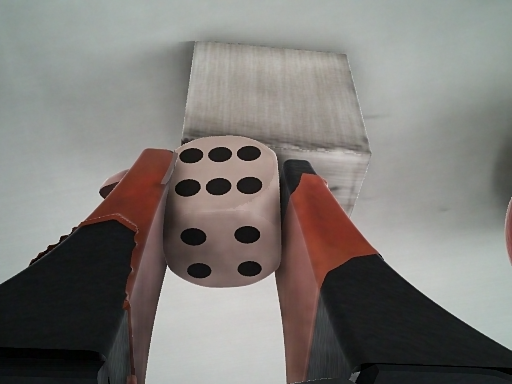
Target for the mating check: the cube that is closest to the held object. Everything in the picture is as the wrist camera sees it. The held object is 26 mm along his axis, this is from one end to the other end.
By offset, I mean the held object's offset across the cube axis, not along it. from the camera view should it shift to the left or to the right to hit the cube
to the right
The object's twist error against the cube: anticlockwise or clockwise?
The twist error is anticlockwise.
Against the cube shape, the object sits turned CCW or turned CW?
CCW
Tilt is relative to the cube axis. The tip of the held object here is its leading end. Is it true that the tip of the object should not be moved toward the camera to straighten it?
No
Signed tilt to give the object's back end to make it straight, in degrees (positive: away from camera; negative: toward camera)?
+2°
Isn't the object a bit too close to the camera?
Yes
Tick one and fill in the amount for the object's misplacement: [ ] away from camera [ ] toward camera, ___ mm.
Toward camera, 15.1 mm
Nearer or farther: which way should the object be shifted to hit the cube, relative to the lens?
Farther
